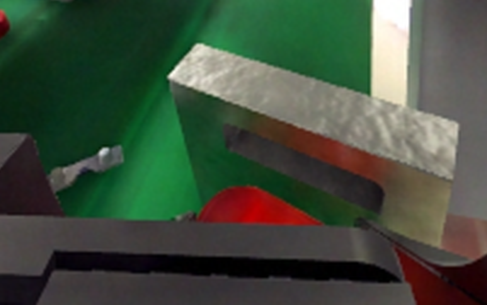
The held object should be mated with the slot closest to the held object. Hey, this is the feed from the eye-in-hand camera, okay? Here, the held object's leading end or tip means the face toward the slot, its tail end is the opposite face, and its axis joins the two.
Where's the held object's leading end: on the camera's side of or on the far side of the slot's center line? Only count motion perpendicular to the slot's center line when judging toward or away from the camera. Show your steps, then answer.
Leading end at (296,215), slot at (296,165)
Gap along the axis ≈ 8.6 mm
Pushed straight in, it lands at (305,192)
Its miss has a component of 18.6 px away from the camera
Scale that way ≈ 1.53 px/mm
Offset = 18.6 / 1.53 = 12.2 mm
So: Far side

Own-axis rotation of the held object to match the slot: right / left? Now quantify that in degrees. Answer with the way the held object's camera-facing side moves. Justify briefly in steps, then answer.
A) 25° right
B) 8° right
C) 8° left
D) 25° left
Across its leading end, its midline runs from (249,189) to (348,245)
Matched to the slot, that would run from (249,193) to (349,241)
So it's rolled about 8° right
So: C

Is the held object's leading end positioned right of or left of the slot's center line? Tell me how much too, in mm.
Right, 6.4 mm

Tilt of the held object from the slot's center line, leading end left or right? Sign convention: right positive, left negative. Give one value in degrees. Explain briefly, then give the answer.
Leading end at (296,215)
10 mm back along its center line: (284,245)
If it were straight, that would be at (284,245)
The difference has a component of 0.4 px left
At about 3.37 px/mm, that's 0.4 / 3.37 = 0.1 mm
Its tail end leans asin(0.1 / 10) = 1° that way, so its leading end points right
So: 1

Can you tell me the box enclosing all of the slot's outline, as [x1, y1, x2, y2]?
[222, 124, 384, 211]

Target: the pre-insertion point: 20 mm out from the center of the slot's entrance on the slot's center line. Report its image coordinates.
(271,221)

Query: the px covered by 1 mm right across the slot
3.1
